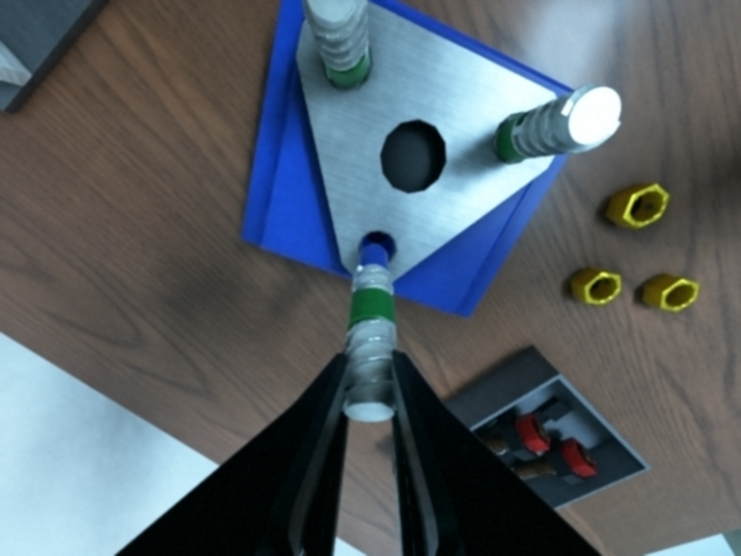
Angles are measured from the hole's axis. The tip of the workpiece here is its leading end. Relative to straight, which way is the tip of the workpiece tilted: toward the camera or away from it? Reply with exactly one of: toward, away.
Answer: toward

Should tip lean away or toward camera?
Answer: away

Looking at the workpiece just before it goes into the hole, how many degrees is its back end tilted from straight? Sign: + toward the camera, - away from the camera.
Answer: -19.4°

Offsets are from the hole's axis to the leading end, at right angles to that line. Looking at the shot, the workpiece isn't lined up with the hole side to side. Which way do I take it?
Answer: Right

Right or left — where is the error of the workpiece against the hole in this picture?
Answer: Left
